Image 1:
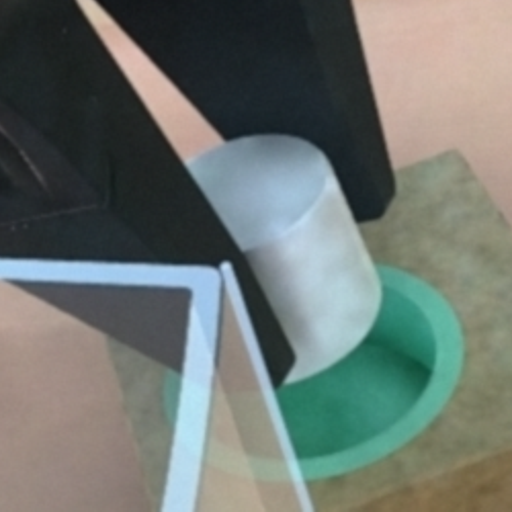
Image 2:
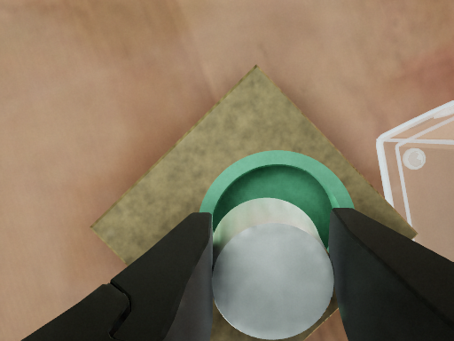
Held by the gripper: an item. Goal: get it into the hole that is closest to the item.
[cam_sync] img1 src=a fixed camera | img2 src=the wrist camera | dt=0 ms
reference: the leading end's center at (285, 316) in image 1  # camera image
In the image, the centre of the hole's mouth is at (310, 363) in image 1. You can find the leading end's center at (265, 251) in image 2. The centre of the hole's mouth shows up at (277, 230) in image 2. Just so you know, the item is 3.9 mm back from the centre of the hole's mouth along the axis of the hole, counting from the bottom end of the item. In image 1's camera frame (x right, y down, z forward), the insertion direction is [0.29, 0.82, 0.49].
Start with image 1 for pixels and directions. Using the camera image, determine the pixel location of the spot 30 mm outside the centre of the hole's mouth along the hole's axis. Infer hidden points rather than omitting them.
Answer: (244, 156)

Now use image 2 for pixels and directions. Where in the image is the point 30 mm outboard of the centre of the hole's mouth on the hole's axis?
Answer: (293, 263)

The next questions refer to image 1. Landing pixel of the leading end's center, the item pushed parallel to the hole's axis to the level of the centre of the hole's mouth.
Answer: (292, 341)

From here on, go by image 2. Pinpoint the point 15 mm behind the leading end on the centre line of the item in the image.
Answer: (271, 276)

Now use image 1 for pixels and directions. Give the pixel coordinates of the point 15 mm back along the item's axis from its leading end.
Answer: (242, 215)

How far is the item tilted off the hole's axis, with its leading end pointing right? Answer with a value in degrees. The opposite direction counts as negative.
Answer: 4

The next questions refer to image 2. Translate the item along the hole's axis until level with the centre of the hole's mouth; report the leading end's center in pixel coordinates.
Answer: (264, 247)

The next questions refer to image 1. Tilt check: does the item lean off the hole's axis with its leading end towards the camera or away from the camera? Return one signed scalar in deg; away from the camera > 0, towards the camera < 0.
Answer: -3

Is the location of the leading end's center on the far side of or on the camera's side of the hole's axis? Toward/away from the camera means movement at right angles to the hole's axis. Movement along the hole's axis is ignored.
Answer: far side

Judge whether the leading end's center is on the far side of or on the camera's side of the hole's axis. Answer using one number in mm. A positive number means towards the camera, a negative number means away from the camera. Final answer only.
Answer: -4

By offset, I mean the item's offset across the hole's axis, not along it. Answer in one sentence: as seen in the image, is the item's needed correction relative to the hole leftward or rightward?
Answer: Its needed correction is rightward.

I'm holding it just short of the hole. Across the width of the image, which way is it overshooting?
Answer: To the left.

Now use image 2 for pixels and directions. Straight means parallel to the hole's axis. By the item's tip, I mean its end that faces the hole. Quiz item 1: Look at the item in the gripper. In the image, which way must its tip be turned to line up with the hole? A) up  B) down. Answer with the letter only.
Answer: B

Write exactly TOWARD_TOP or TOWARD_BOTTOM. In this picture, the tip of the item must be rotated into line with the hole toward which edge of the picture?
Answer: TOWARD_BOTTOM

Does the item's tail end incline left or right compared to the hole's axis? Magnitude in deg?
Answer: 0°
